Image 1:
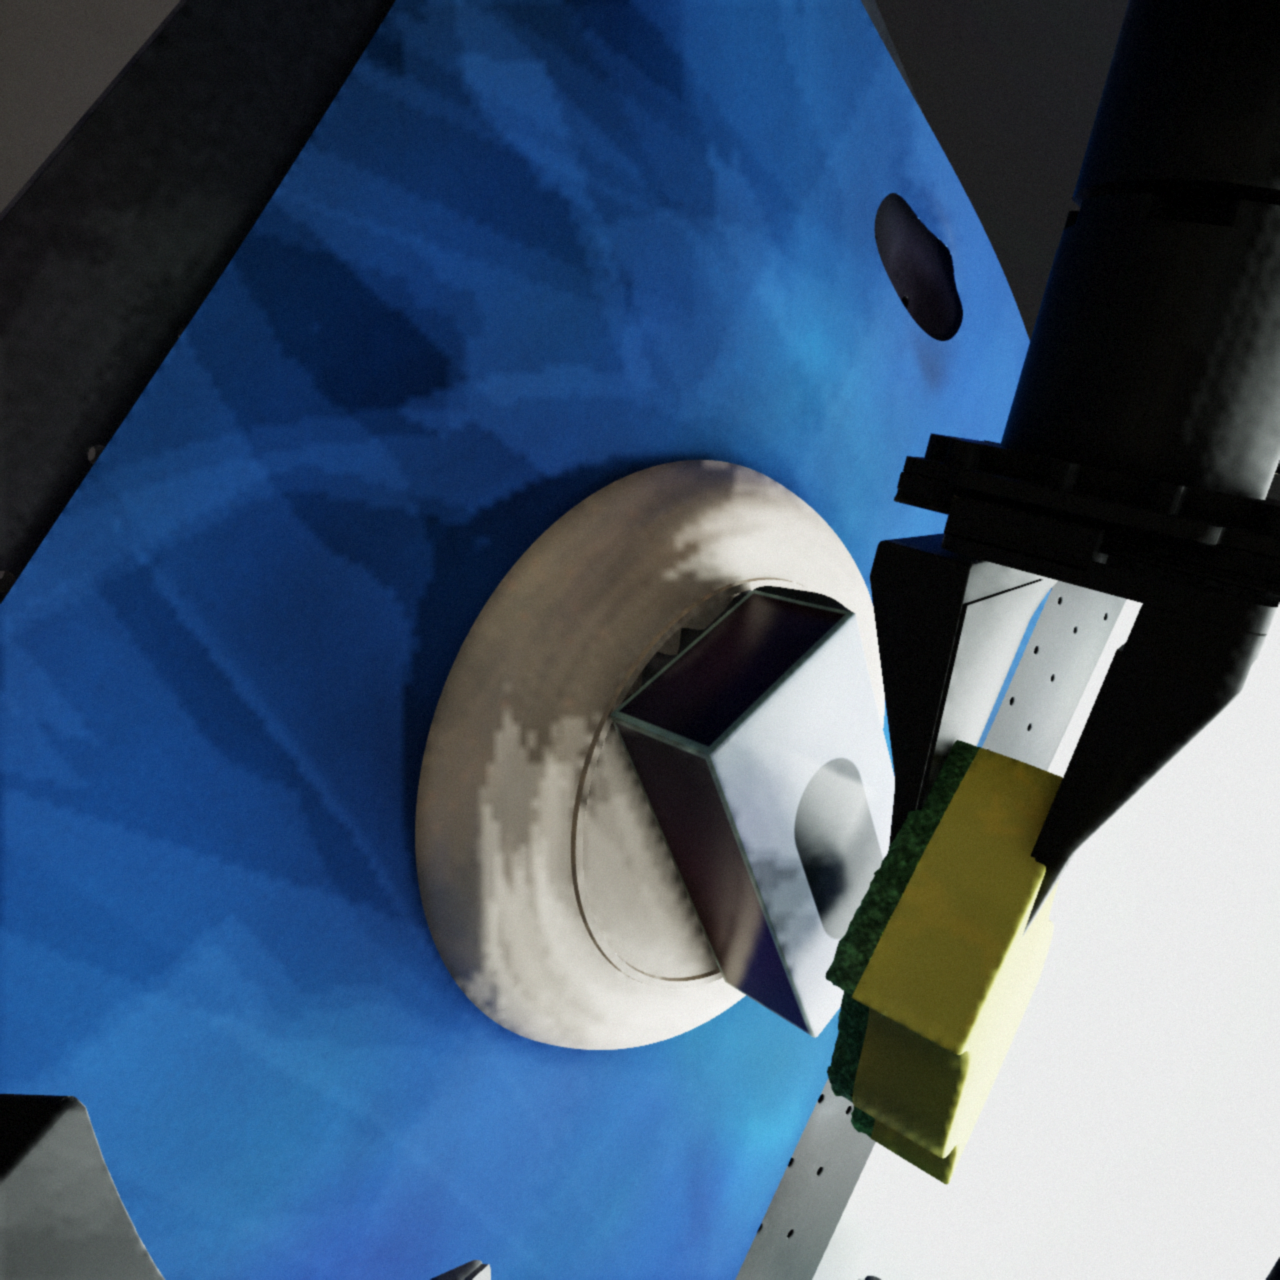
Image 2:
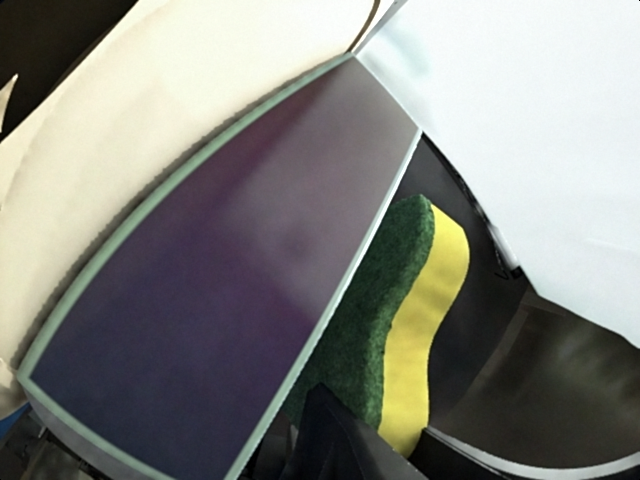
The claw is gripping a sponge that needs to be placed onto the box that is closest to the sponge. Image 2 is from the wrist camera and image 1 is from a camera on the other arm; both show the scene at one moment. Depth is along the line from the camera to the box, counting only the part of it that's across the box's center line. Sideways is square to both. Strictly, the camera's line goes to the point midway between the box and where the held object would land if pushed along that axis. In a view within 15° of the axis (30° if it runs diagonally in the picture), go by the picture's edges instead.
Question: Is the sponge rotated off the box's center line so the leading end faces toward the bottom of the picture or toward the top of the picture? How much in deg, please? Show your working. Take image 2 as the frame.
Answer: Leading end at (337, 317)
30 mm back along its center line: (391, 337)
If it were straight, that would be at (381, 351)
The difference has a component of 17.2 px toward the top of the picture
At about 2.19 px/mm, that's 17.2 / 2.19 = 7.9 mm
Its tail end leans asin(7.9 / 30) = 15° that way, so its leading end points toward the bottom of the picture
=> down, 15 degrees

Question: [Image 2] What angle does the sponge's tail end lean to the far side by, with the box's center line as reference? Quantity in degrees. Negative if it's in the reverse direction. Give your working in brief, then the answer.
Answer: Leading end at (337, 317)
30 mm back along its center line: (391, 337)
If it were straight, that would be at (381, 351)
The difference has a component of 1.3 px to the near side
At about 1.4 px/mm, that's 1.3 / 1.4 = 0.9 mm
Its tail end leans asin(0.9 / 30) = 2° that way, so its leading end points to the far side
=> -2

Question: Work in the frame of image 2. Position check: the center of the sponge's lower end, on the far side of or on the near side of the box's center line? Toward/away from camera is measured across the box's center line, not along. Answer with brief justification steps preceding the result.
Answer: Image 2: leading end at (337, 317), box at (300, 272)
Image 1: leading end at (893, 940), box at (835, 838)
Let g be the gap along the axis, d the offset away from image 2's camera, and s the offset downward in image 2
s ≈ 3.6 mm
In image 2 it looks 23.1 mm out along the axis: 0.95 g - 0.3 d + 0.01 s = 23.1
In image 1 it looks 18.0 mm across the axis (down is positive): 0.99 d - 0.16 s = 18.0
Solving: g = 30.2 mm, d = 18.8 mm
=> far side

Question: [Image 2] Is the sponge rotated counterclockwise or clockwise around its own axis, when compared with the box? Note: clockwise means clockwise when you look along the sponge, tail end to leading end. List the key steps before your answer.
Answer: Across its leading end, its midline runs from (294, 434) to (371, 209)
Matched to the box, that would run from (300, 440) to (364, 214)
So it's rolled about 7° counterclockwise
=> counterclockwise
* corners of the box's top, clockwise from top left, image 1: (709, 755), (859, 610), (927, 898), (815, 1041)
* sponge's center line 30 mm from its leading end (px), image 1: (1011, 999)
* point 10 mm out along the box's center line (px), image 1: (865, 851)
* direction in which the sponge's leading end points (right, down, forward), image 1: [-0.80, -0.30, 0.51]
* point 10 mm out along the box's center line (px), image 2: (323, 292)
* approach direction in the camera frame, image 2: [-0.70, -0.66, -0.28]
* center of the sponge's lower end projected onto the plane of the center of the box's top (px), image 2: (281, 270)
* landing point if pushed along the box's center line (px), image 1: (799, 893)

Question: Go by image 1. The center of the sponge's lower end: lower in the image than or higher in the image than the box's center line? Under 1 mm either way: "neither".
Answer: lower

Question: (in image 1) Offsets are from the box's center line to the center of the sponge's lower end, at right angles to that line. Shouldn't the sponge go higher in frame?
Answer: Yes
